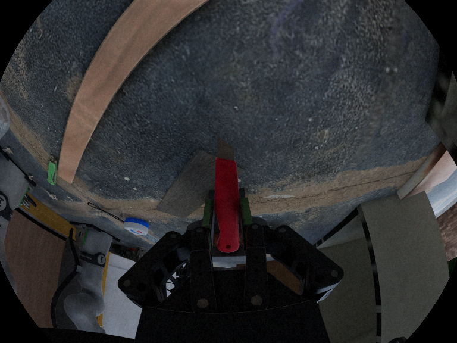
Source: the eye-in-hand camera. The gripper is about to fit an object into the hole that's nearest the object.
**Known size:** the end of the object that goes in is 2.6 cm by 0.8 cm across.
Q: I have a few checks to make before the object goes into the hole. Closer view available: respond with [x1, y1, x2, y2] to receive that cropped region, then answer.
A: [170, 170, 290, 290]
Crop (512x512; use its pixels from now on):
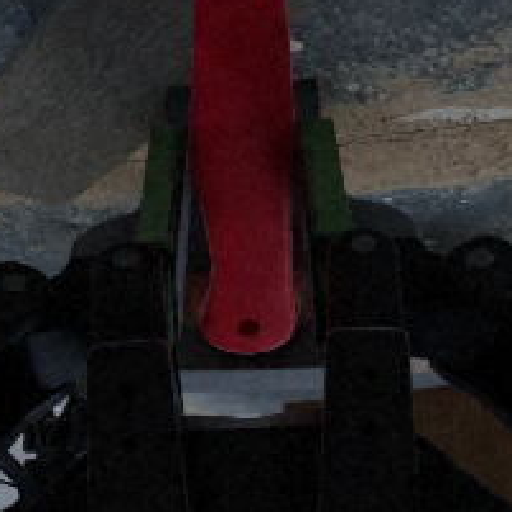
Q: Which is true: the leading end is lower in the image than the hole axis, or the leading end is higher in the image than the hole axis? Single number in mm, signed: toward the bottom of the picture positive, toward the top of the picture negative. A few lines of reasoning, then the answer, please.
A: Leading end at (248, 345), hole at (246, 298)
Gap along the axis ≈ 0.9 mm
Pushed straight in, it lands at (248, 346)
Its miss has a component of 47.2 px toward the bottom of the picture
Scale that way ≈ 3.26 px/mm
Offset = 47.2 / 3.26 = 14.5 mm
So: 14.5
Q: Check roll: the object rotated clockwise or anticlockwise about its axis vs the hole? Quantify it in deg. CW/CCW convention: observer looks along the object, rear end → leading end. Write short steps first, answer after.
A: Across its leading end, its midline runs from (228, 346) to (269, 344)
Matched to the hole, that would run from (228, 345) to (269, 344)
So it's rolled about 1° anticlockwise
So: Anticlockwise, 1°
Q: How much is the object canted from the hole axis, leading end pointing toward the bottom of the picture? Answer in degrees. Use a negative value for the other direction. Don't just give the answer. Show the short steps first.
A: Leading end at (248, 345)
50 mm back along its center line: (243, 226)
If it were straight, that would be at (242, 303)
The difference has a component of 83.0 px toward the top of the picture
At about 4.06 px/mm, that's 83.0 / 4.06 = 20.4 mm
Its rear end leans asin(20.4 / 50) = 24° that way, so its leading end points toward the bottom of the picture
So: 24
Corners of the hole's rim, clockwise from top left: (192, 277), (299, 275), (302, 319), (192, 321)
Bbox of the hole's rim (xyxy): [192, 275, 302, 321]
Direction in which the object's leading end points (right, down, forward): [0.02, 0.88, 0.47]
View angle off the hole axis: 15°
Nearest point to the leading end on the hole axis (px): (246, 298)
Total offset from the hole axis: 14.5 mm
